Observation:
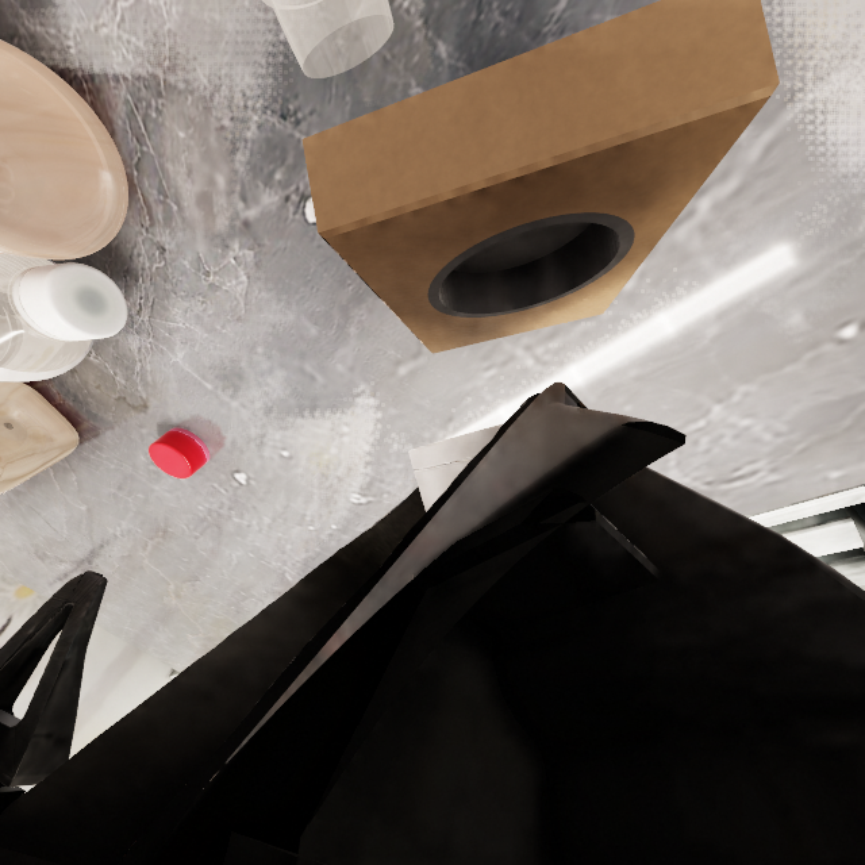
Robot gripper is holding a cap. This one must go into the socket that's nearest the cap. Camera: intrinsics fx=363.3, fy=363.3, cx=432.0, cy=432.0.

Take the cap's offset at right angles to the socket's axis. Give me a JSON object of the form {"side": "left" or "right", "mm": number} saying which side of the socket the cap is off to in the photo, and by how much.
{"side": "left", "mm": 15}
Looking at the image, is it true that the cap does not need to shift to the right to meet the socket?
No
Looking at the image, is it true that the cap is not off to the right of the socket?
Yes
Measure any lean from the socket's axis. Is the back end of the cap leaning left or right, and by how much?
Right, 5°
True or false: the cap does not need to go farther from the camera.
True
